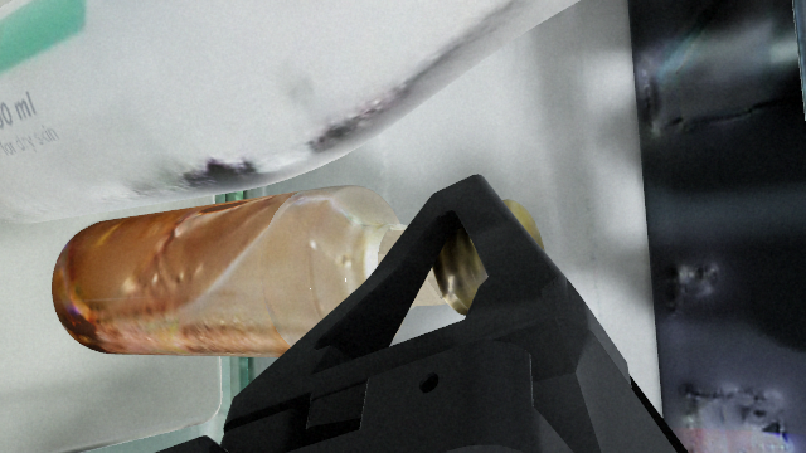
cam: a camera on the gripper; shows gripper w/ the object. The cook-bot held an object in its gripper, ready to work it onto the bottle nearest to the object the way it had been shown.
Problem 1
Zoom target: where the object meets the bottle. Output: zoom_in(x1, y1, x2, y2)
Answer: zoom_in(360, 170, 530, 340)
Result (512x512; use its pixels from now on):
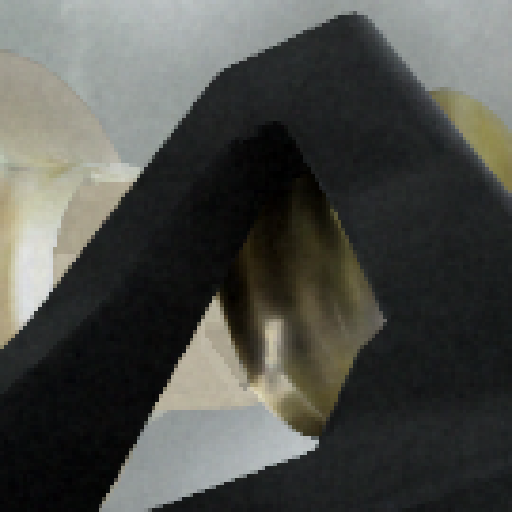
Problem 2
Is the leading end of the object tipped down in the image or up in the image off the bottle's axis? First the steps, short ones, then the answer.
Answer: Leading end at x=299, y=282
10 mm back along its center line: x=404, y=258
If it were straight, that would be at x=407, y=274
The difference has a component of 16.0 px up in the image
At about 12.47 px/mm, that's 16.0 / 12.47 = 1.3 mm
Its back end leans asin(1.3 / 10) = 7° that way, so its leading end points down in the image
So: down
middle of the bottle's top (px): x=254, y=284
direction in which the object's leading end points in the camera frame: [-0.80, 0.22, 0.55]
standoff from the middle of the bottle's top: 3.9 mm
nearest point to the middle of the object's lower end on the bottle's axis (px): x=295, y=281
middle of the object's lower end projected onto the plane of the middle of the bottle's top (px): x=258, y=285
